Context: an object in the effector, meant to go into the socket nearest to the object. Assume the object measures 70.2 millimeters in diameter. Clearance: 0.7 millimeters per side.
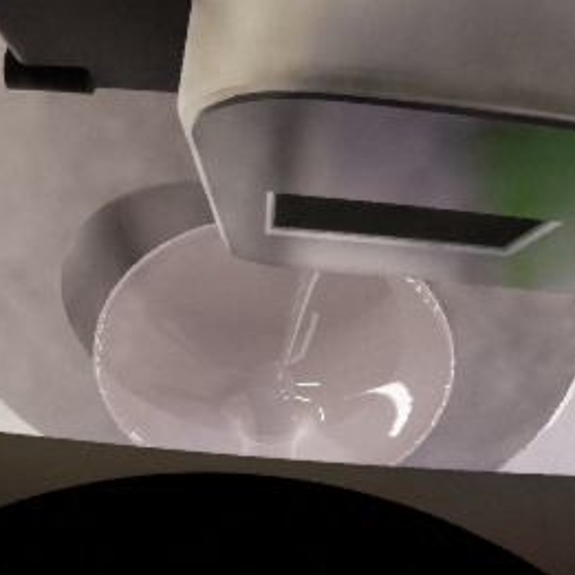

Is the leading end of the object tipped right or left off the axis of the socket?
left

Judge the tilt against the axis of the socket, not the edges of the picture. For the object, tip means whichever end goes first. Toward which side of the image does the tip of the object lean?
Left

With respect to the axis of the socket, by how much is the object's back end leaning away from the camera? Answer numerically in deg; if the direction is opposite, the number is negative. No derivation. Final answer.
-9

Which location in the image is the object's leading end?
[273, 368]

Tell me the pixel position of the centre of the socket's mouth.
[226, 325]

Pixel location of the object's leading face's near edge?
[316, 217]

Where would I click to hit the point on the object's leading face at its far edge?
[240, 483]

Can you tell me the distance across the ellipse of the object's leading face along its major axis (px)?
355

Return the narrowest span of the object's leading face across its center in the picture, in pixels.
273

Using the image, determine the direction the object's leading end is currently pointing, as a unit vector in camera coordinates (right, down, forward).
[0.02, -0.60, 0.80]

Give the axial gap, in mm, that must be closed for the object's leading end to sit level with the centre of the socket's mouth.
8.8 mm

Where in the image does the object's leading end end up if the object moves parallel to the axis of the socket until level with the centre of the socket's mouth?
[281, 336]
